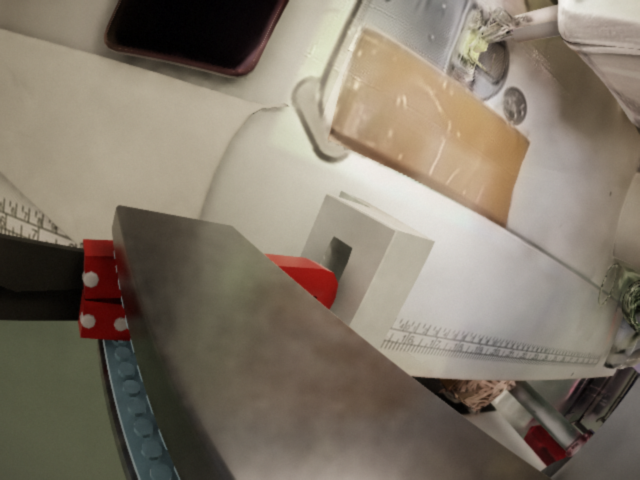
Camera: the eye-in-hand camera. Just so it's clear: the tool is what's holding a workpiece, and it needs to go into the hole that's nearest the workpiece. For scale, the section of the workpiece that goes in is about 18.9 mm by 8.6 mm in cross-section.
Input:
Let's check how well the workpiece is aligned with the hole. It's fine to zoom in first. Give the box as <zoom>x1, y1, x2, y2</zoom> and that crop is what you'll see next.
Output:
<zoom>250, 200, 420, 370</zoom>
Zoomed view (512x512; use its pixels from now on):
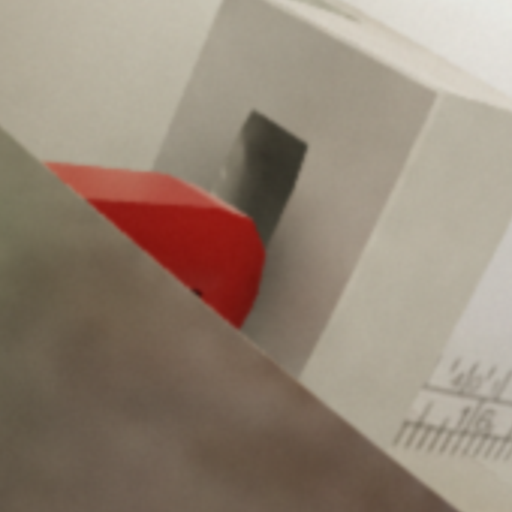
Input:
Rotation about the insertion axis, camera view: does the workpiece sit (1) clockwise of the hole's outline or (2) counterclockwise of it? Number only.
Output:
2
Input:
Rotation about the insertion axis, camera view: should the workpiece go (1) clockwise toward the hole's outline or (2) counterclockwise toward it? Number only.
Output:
1
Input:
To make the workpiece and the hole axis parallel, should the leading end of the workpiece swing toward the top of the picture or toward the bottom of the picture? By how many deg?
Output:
1° down
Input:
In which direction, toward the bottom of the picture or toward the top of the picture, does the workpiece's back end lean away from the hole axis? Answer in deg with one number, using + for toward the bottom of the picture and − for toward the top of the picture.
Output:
1
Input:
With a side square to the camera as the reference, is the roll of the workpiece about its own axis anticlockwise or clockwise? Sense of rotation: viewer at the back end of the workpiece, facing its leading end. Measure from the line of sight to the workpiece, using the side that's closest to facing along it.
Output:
Clockwise
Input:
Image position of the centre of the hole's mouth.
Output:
(240, 213)
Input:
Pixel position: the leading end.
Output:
(228, 282)
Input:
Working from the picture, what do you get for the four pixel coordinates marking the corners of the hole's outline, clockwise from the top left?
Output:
(249, 106), (312, 147), (231, 321), (176, 272)
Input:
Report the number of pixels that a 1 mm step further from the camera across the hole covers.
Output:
7.4
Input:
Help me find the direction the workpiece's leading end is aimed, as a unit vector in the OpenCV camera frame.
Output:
[0.67, 0.11, 0.73]
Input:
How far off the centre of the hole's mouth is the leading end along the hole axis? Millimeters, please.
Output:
1.3 mm
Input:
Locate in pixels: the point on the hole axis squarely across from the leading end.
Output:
(231, 213)
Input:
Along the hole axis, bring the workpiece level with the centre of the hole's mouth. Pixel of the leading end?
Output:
(237, 282)
